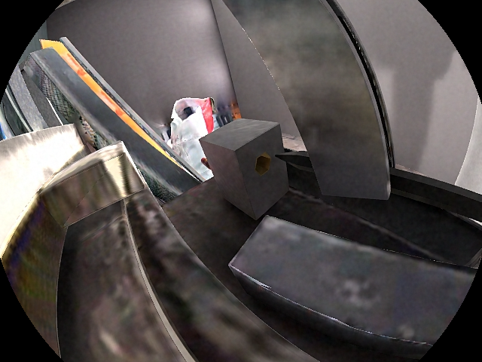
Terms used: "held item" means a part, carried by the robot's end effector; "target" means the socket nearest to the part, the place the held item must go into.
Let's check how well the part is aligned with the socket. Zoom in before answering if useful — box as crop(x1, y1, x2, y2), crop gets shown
crop(230, 110, 330, 210)
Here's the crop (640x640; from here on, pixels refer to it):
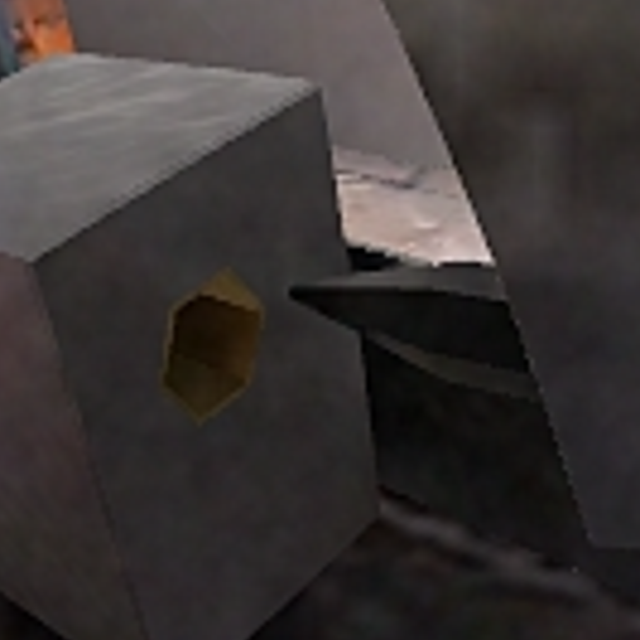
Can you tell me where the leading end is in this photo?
(291, 291)
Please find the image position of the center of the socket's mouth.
(213, 347)
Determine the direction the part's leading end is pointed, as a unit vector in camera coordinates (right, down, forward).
[-0.63, -0.23, 0.75]
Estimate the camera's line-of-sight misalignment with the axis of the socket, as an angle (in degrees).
49.2°
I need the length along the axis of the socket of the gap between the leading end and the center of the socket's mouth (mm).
3.3 mm
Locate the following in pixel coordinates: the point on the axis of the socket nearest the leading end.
(247, 359)
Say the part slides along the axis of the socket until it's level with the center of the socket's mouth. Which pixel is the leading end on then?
(257, 280)
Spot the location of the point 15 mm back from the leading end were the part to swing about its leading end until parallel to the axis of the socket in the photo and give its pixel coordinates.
(466, 347)
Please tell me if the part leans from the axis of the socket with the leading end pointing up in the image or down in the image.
Down
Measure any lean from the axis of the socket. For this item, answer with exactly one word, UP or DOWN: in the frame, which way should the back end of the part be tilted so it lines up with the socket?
DOWN
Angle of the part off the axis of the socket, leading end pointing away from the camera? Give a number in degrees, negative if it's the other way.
2.0
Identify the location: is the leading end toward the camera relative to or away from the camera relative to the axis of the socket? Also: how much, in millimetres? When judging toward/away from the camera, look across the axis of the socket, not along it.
Away, 2.4 mm
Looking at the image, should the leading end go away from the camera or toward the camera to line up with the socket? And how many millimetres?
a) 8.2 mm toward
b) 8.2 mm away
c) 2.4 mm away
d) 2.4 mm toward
d
